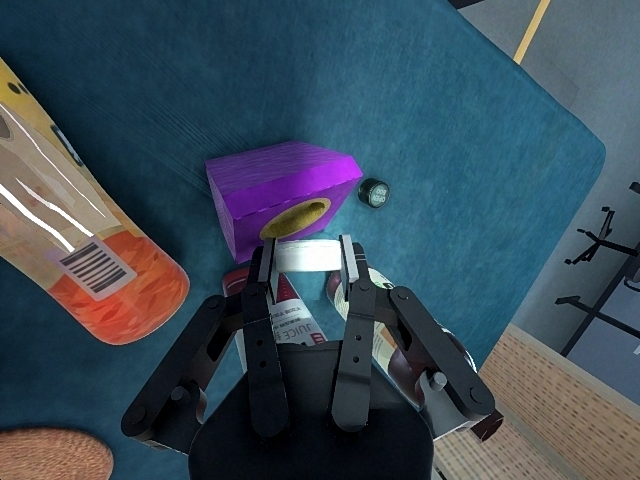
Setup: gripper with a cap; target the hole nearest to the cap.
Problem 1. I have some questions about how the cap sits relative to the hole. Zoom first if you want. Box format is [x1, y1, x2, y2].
[210, 140, 360, 290]
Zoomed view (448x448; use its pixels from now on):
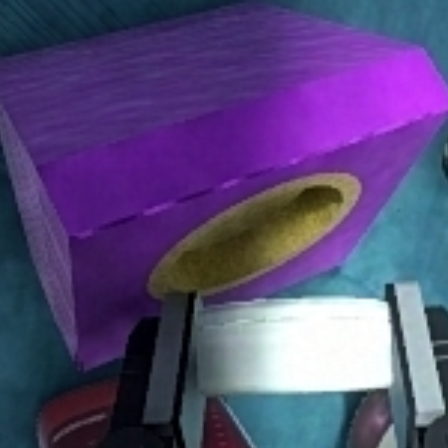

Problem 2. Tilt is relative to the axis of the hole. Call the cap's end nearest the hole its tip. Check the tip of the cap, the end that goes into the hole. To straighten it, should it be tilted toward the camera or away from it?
Away from it

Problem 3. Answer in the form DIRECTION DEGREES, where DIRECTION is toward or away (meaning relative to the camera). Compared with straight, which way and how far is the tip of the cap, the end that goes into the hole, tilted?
toward 6

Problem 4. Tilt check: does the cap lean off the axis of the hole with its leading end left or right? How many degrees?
26° right
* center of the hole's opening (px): (257, 241)
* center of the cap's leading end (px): (293, 308)
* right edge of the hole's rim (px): (342, 196)
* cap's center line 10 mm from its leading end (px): (295, 356)
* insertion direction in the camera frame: [-0.47, -0.86, 0.20]
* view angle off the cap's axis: 85°
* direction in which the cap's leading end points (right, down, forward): [-0.05, -0.99, 0.11]

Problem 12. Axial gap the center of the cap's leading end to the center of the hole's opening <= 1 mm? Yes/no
no
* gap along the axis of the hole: 16.7 mm
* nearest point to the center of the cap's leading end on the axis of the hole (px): (293, 308)
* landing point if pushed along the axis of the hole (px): (257, 241)
